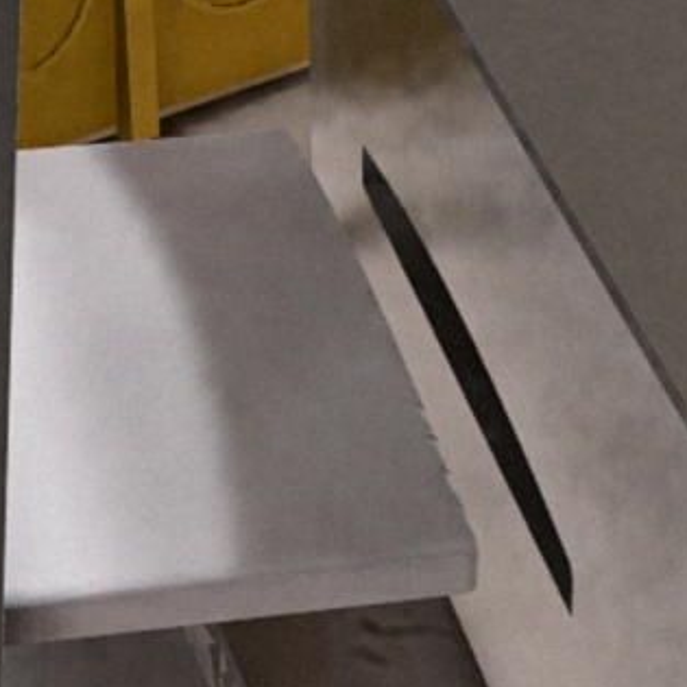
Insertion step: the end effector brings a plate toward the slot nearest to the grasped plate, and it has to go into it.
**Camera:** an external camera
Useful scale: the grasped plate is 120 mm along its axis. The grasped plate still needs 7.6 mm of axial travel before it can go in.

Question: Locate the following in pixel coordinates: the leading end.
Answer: [376, 321]
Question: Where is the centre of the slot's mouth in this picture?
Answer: [455, 341]
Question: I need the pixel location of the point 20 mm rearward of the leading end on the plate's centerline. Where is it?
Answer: [151, 342]
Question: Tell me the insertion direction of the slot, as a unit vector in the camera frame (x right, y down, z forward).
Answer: [0.97, -0.12, 0.22]
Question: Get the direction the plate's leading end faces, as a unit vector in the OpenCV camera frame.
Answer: [0.97, -0.10, 0.22]
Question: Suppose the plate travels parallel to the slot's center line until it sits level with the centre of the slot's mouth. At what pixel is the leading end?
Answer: [459, 311]
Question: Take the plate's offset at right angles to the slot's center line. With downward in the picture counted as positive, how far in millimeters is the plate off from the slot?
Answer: -3 mm
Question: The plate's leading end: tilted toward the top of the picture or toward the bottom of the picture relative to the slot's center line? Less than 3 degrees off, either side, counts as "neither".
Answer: neither
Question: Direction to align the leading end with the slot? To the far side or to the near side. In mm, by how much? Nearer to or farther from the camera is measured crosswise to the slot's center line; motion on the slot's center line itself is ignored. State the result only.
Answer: 3 mm to the far side
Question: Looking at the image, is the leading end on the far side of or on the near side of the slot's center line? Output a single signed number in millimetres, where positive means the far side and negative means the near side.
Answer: -3
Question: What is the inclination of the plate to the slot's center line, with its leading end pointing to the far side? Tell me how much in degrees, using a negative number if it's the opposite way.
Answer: 0
